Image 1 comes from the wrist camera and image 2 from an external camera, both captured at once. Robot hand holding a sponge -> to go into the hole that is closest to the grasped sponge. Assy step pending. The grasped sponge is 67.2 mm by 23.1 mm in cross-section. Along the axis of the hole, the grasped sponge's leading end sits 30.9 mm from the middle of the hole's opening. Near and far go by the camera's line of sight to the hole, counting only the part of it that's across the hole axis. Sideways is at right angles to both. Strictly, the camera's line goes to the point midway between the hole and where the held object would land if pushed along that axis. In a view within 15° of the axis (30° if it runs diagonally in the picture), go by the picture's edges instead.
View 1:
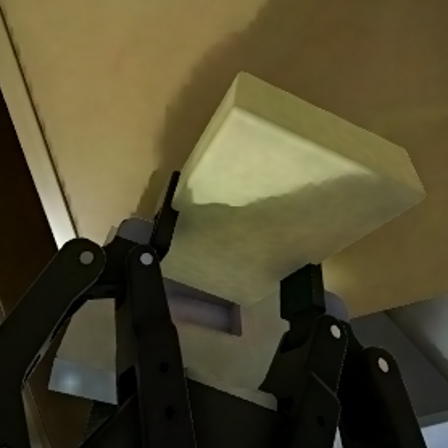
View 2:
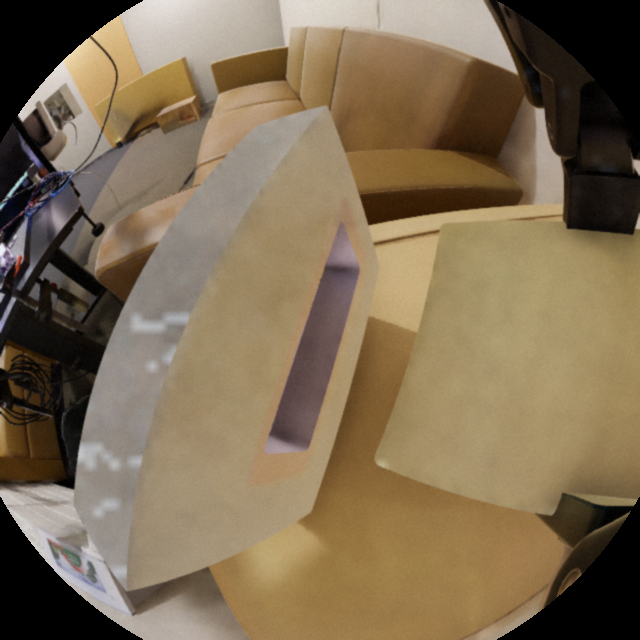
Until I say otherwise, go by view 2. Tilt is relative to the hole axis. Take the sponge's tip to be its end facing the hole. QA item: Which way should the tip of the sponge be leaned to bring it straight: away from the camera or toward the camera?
The tip should be leaned 18° toward the camera.
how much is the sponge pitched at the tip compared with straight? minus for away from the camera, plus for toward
-18°
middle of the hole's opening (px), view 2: x=324, y=337
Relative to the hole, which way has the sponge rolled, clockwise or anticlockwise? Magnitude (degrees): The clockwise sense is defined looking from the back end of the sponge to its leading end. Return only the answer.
clockwise, 2°
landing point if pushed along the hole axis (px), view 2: x=325, y=324
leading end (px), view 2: x=429, y=339
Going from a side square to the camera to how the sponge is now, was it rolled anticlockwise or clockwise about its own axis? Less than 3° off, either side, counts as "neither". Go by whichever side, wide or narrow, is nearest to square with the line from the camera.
clockwise
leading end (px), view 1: x=195, y=267
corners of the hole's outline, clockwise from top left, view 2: x=341, y=218, x=360, y=268, x=308, y=450, x=262, y=454
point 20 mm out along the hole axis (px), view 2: x=389, y=348
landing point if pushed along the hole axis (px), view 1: x=179, y=302
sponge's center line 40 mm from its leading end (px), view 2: x=575, y=357
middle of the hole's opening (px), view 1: x=185, y=299
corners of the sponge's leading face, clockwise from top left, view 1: x=146, y=228, x=250, y=268, x=247, y=308, x=132, y=266
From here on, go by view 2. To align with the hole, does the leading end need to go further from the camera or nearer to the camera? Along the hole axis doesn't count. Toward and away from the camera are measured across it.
further
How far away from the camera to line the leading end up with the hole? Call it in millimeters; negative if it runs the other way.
1.3
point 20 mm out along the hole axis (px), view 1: x=195, y=278
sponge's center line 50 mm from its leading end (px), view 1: x=237, y=225
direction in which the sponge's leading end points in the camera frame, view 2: [-0.73, -0.08, 0.68]
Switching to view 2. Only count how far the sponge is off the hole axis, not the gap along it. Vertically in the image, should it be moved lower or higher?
Lower
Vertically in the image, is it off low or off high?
High
